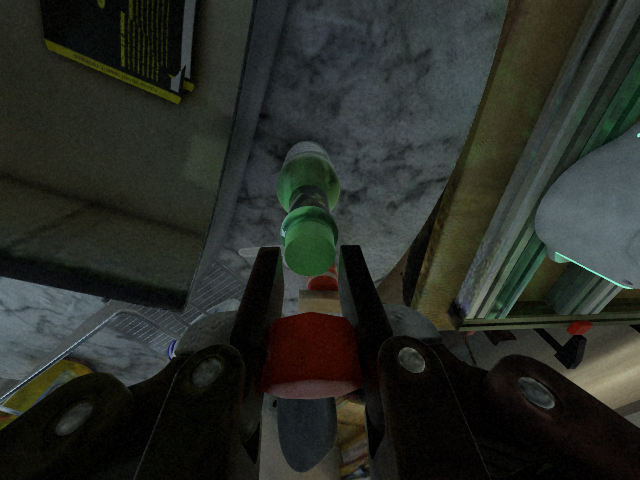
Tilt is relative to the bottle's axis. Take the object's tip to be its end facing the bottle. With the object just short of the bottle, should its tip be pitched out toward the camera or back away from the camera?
Back away from the camera

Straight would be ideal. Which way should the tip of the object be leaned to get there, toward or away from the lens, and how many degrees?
Away from the lens, 15°

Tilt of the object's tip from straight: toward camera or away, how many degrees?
Toward, 15°

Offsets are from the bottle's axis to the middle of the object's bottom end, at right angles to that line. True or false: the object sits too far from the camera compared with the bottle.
False

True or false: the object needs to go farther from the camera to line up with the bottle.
True
